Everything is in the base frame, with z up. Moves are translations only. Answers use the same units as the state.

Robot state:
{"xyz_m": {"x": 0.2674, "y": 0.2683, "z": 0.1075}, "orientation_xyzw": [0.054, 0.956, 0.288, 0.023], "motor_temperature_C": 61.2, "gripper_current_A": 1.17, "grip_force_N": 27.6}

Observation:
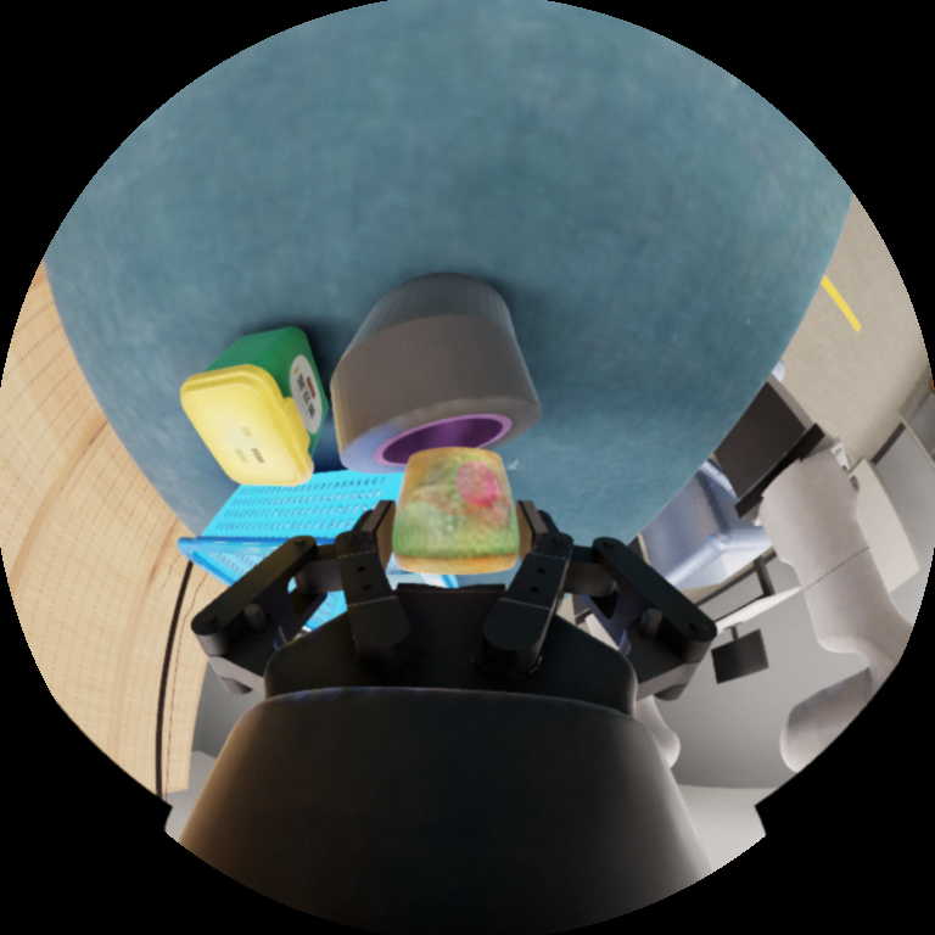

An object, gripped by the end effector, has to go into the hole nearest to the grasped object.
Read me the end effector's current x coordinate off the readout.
0.2674

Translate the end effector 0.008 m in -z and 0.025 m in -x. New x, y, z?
{"x": 0.2424, "y": 0.2683, "z": 0.0995}
